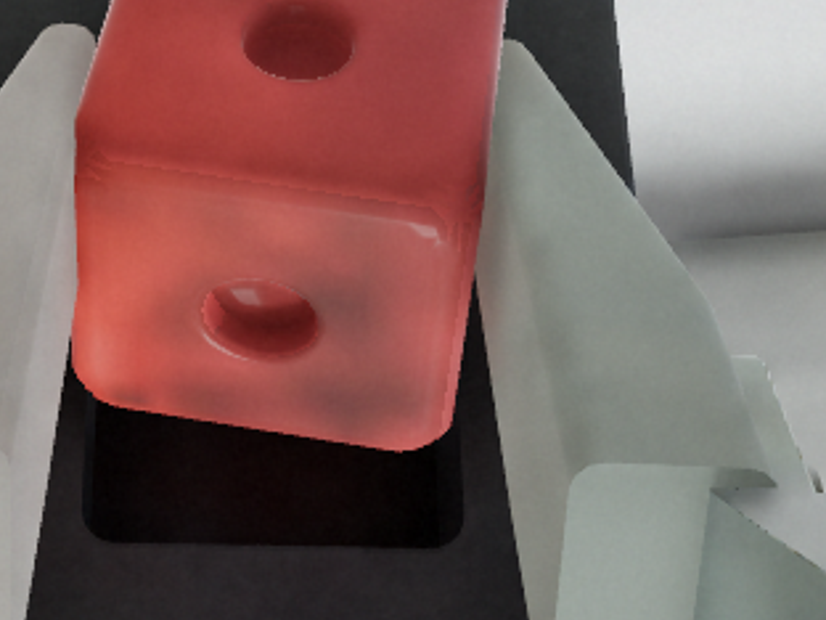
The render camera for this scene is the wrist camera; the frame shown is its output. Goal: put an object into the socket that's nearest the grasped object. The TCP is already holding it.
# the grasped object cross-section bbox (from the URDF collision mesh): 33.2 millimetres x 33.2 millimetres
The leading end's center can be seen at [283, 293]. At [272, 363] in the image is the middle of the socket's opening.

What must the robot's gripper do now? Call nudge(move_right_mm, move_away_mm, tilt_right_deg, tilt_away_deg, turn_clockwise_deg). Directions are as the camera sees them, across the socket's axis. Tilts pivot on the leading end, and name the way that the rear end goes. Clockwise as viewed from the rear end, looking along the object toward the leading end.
nudge(-0.3, -4.5, 1, -14, -10)
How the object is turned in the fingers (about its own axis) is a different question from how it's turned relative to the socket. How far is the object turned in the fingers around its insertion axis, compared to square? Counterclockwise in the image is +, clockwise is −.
-8°
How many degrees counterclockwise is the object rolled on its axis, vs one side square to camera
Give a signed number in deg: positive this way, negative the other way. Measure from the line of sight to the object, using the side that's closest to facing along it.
-6
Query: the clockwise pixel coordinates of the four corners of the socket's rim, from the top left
[96, 195], [447, 201], [466, 549], [79, 542]
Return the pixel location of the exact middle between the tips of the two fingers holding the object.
[281, 110]
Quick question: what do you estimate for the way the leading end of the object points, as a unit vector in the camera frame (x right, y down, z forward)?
[-0.02, 0.75, 0.66]
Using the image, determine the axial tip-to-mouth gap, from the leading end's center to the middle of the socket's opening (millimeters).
5.5 mm
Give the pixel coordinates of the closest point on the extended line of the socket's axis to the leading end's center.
[275, 339]
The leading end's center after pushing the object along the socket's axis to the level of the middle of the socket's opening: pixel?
[280, 318]
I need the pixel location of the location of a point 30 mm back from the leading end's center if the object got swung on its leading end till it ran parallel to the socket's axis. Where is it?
[299, 135]
